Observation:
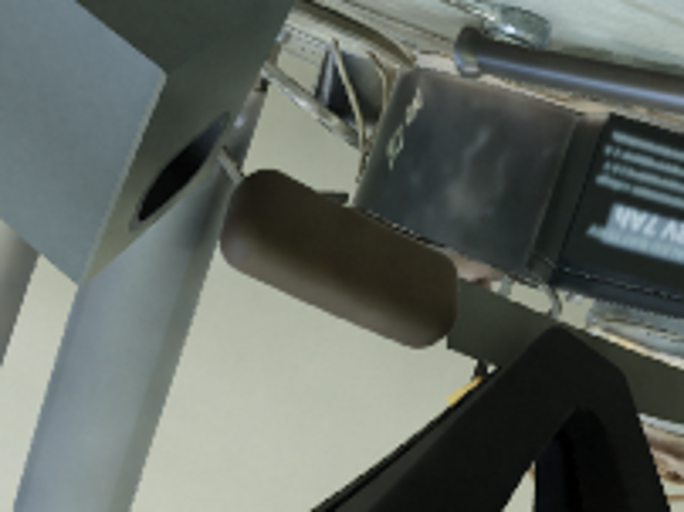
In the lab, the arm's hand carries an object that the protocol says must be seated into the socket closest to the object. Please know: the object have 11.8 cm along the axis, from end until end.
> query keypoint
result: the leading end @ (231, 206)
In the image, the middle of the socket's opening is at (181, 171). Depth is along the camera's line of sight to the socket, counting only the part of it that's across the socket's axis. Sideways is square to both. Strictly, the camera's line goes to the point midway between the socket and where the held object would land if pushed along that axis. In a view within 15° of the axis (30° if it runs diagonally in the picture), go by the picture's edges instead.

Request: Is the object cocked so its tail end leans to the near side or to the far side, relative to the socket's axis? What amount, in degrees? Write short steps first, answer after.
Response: If it were straight, the object would be seen about 82° from end-on
It's seen about 104° from end-on
Its tail end leans 104 - 82 = 22° to the far side, so its leading end points to the near side
=> Far side, 22 deg
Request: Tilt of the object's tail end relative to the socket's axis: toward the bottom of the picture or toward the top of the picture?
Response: Up
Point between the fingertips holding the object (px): (574, 358)
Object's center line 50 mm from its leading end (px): (543, 347)
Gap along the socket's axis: 7.0 mm
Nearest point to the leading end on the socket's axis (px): (226, 205)
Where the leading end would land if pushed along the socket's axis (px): (186, 173)
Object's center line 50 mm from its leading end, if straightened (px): (570, 426)
